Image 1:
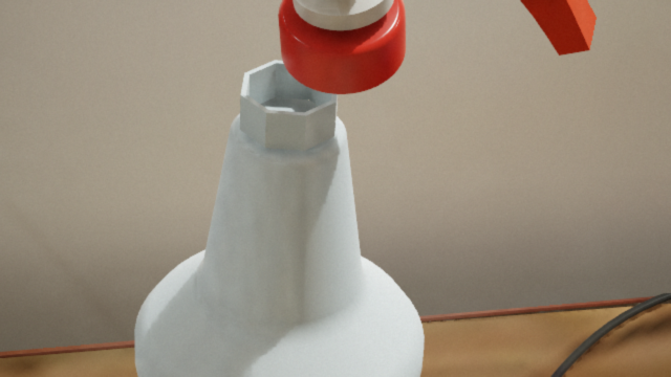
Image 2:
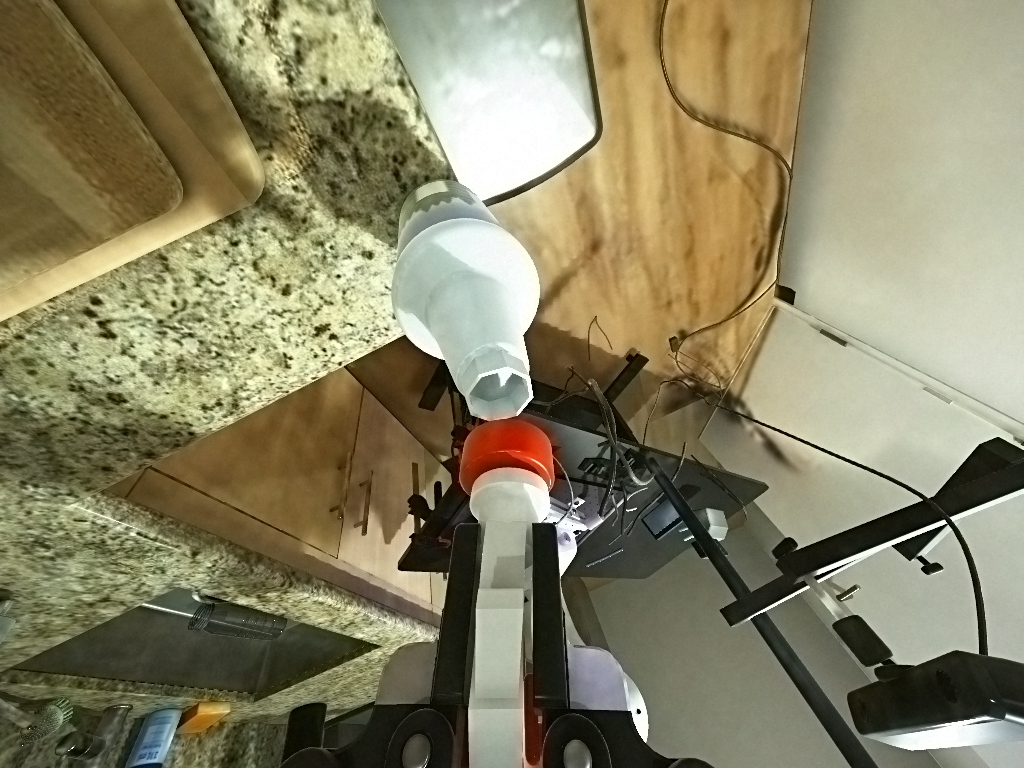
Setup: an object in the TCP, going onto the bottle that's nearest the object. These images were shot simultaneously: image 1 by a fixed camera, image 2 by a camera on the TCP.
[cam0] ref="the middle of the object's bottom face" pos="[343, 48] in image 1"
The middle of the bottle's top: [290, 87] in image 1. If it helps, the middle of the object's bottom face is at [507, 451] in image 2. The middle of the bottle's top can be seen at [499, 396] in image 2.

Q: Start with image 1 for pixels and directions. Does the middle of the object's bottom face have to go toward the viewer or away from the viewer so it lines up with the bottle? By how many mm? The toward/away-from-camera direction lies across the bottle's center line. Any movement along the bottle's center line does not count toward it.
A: Away, 3.5 mm
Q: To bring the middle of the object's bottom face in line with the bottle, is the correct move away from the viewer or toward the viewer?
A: Away
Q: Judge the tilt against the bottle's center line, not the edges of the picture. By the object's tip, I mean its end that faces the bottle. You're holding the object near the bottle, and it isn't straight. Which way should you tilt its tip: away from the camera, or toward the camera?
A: toward
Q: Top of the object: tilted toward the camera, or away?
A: Toward
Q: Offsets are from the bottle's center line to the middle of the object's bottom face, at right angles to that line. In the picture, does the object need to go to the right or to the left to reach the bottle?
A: It needs to go to the left.
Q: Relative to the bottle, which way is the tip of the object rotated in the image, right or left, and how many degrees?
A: Right, 5 degrees
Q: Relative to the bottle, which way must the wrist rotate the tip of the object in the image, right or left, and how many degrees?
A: Left, 5 degrees
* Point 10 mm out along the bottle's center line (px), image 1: [291, 56]
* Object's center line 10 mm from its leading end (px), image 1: [341, 21]
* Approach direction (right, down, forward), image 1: [-0.04, 0.80, 0.59]
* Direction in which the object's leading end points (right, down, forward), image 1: [0.04, 0.64, 0.76]
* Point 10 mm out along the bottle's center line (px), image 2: [505, 413]
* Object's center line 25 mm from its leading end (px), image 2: [505, 510]
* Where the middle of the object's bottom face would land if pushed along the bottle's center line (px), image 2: [499, 422]
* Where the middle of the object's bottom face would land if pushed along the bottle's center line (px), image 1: [340, 97]
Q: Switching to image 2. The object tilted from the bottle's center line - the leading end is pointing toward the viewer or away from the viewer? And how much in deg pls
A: Away, 4°
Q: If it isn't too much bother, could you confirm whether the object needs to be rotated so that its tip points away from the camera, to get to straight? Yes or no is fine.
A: No
